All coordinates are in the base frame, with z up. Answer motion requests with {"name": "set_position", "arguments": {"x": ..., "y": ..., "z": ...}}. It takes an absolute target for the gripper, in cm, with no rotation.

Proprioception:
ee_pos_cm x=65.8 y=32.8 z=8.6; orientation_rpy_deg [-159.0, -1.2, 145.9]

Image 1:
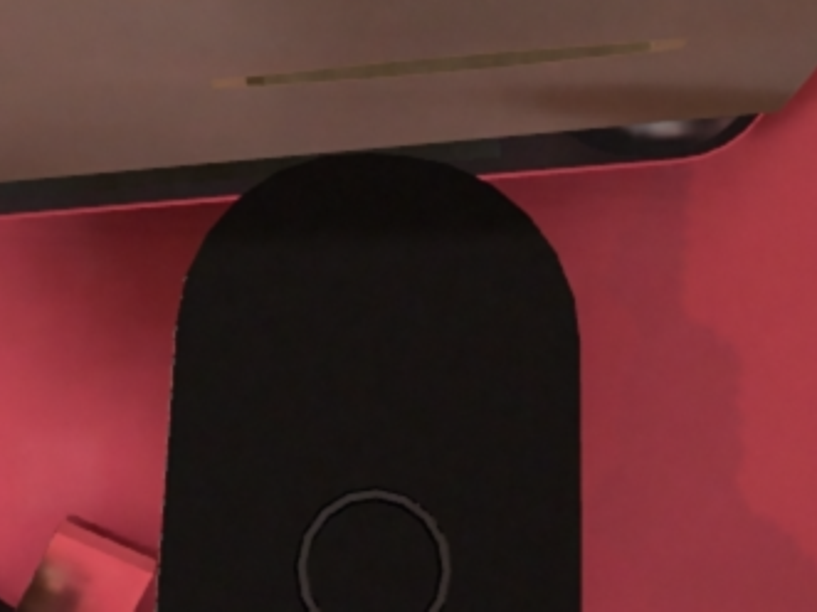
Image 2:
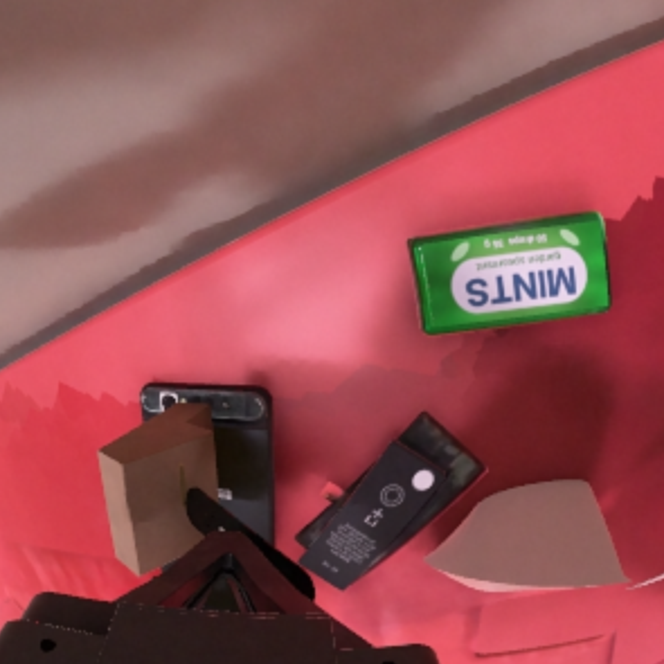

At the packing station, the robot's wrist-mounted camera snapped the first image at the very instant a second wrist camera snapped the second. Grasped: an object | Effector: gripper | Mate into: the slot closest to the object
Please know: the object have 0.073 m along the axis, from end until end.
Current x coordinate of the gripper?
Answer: 65.8
